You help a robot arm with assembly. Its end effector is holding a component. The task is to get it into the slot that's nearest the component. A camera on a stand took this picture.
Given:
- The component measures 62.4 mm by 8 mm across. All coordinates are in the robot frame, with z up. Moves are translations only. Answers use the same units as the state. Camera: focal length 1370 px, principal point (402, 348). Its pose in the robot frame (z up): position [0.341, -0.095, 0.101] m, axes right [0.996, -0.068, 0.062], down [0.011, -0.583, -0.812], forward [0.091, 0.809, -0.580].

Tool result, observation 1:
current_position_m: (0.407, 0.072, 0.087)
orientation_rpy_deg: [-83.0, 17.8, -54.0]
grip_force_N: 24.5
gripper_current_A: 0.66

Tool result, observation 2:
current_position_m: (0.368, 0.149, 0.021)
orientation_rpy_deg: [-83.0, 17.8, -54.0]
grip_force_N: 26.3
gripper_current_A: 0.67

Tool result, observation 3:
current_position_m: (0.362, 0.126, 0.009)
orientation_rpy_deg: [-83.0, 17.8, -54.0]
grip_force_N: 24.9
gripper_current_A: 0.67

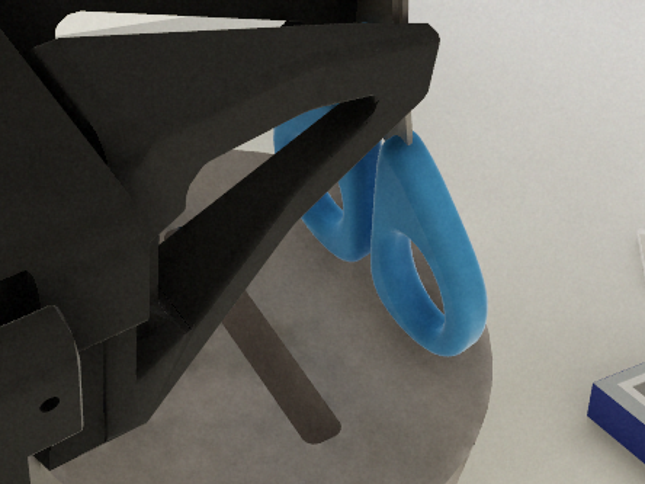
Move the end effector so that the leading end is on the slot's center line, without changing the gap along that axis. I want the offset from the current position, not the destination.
(-0.026, -0.007, 0.001)
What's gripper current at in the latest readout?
0.67 A
